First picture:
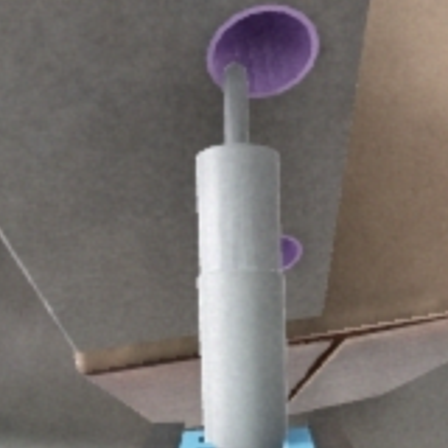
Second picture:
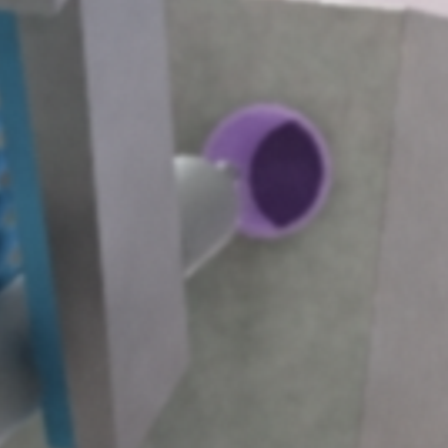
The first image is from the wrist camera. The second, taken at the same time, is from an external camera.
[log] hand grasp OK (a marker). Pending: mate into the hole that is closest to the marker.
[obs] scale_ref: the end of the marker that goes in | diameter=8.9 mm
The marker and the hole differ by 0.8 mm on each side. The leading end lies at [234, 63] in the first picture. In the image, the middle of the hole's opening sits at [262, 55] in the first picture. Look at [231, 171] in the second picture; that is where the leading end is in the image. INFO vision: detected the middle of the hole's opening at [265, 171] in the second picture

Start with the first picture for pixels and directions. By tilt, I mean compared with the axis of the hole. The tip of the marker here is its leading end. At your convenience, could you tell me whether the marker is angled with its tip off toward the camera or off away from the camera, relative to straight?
Toward
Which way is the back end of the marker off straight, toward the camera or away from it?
Away from the camera, by 20°.
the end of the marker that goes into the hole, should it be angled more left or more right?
left
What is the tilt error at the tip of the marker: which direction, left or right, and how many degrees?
Right, 9°
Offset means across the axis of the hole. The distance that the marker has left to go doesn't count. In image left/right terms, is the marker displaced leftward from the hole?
Yes
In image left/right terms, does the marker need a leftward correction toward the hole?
No
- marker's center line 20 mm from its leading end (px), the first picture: [241, 258]
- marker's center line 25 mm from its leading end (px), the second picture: [127, 259]
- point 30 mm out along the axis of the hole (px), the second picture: [188, 161]
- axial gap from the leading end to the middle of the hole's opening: 0.2 mm
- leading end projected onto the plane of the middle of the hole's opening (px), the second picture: [231, 171]
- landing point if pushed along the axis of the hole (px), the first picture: [234, 61]
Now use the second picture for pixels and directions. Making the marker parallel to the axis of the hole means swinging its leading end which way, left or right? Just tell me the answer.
left
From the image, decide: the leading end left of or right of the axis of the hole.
left
